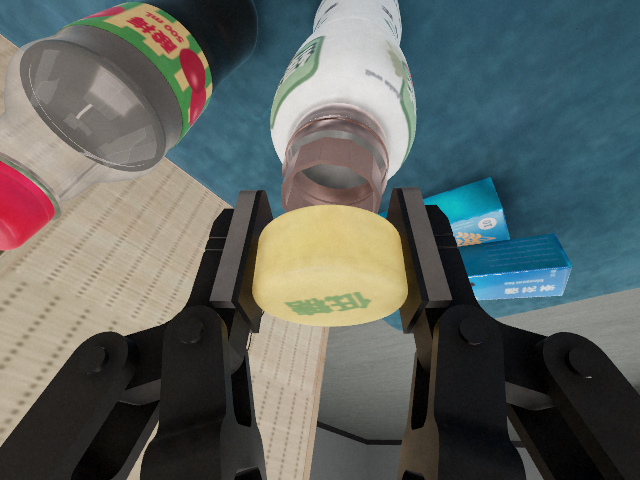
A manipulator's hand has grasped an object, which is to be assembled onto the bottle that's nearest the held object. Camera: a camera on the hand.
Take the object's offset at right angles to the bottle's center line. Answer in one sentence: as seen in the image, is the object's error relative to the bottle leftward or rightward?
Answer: Its error is rightward.
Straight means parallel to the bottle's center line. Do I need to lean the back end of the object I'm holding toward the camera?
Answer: Yes.
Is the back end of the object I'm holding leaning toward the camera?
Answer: No.
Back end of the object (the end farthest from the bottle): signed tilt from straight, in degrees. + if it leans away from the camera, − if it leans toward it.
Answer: 7.3°
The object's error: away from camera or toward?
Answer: Toward the camera.
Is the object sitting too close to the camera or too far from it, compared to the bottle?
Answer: Too close
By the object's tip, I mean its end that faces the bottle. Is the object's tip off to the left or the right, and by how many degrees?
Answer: The left, 7.2°
